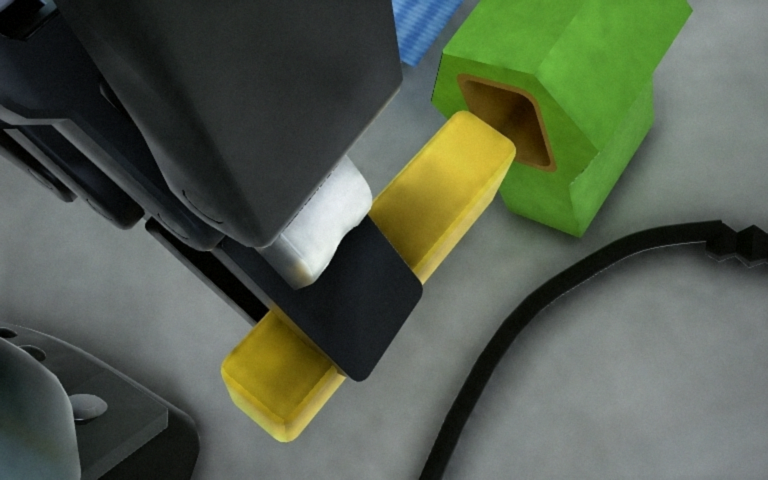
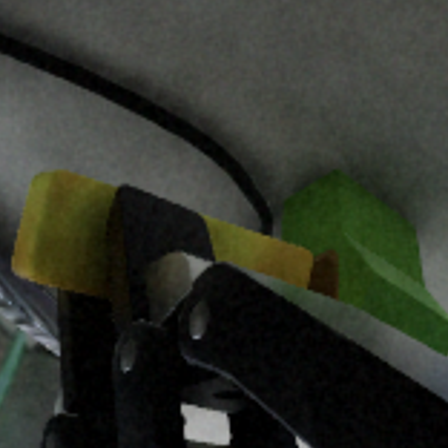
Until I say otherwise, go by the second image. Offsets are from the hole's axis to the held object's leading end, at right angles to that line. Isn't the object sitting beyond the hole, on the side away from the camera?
No

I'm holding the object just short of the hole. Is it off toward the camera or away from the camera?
It's off toward the camera.

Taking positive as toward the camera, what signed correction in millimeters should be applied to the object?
-1.5 mm

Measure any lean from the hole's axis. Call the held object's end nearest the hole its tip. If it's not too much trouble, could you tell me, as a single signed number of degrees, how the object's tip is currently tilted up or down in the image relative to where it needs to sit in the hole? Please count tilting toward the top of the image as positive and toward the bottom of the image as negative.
+10°

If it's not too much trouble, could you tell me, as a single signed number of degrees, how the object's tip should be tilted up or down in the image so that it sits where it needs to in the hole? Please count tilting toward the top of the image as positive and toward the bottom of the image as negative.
-10°

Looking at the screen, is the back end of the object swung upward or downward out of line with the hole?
downward

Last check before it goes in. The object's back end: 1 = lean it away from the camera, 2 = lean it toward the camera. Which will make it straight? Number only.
1

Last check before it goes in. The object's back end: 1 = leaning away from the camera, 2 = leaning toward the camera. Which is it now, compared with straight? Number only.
2

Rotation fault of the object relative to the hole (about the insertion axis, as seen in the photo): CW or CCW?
CW
